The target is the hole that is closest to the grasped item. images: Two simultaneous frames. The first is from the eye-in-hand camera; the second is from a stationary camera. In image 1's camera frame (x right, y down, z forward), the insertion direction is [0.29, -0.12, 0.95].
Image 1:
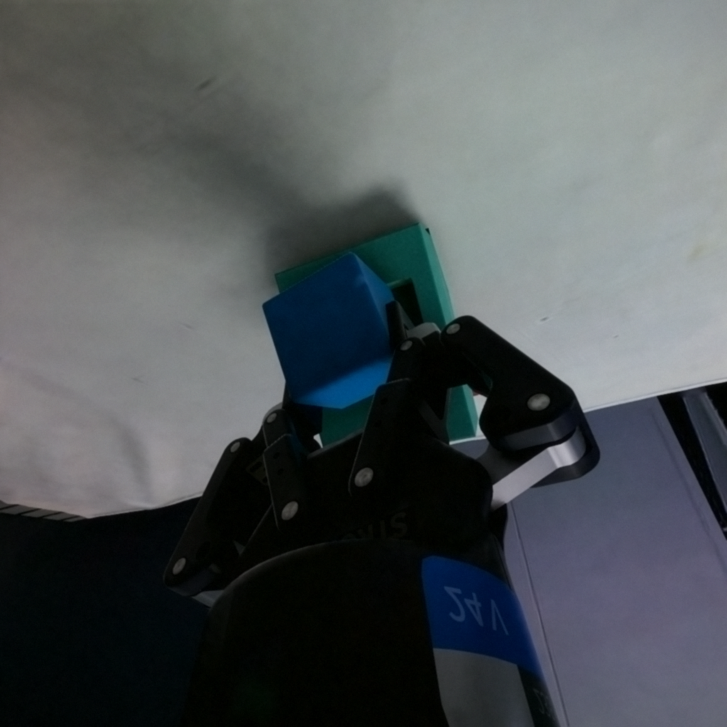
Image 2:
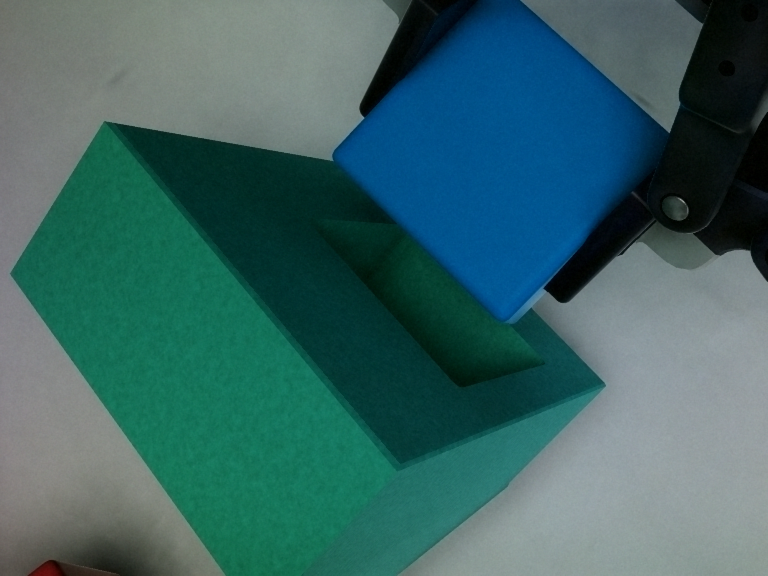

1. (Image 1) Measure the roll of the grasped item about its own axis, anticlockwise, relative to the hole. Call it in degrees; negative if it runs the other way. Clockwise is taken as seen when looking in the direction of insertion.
+11
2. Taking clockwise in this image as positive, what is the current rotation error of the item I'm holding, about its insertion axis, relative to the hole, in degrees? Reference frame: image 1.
-11°
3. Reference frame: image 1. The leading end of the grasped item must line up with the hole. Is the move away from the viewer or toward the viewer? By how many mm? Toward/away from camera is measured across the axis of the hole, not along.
toward, 6.5 mm
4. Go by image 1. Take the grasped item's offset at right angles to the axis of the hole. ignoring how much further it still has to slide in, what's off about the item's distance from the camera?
it's too far
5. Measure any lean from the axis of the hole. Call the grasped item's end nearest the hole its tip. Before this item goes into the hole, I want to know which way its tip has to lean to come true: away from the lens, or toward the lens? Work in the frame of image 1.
Away from the lens
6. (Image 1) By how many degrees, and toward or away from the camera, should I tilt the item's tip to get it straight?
2 degrees, away from the camera.
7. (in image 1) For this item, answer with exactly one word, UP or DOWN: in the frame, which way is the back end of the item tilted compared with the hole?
UP
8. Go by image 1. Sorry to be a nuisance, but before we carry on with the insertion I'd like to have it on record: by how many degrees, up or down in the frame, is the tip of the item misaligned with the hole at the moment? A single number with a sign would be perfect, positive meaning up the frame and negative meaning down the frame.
-16°
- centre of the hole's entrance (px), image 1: [378, 335]
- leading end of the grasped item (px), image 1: [365, 348]
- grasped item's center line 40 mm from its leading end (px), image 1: [331, 331]
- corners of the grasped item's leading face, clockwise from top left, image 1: [312, 328], [389, 286], [425, 370], [341, 409]
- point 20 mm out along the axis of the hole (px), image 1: [368, 338]
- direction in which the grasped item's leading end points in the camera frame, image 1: [0.39, 0.15, 0.91]
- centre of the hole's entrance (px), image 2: [433, 295]
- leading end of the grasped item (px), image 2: [428, 249]
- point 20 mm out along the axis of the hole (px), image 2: [488, 231]
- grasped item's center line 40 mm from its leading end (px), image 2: [552, 120]
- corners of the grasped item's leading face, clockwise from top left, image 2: [326, 155], [372, 192], [511, 326], [501, 325]
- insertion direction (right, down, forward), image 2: [-0.59, 0.72, 0.36]
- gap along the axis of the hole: 8.3 mm
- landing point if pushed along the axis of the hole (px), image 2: [406, 276]
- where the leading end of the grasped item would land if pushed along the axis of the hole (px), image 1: [369, 346]
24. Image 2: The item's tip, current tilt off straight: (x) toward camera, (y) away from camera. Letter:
x
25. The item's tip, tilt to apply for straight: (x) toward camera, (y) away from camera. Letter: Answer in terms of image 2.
y
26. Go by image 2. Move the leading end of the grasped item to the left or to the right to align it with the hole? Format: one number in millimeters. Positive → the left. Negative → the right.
-7.7
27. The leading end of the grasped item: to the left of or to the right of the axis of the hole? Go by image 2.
left
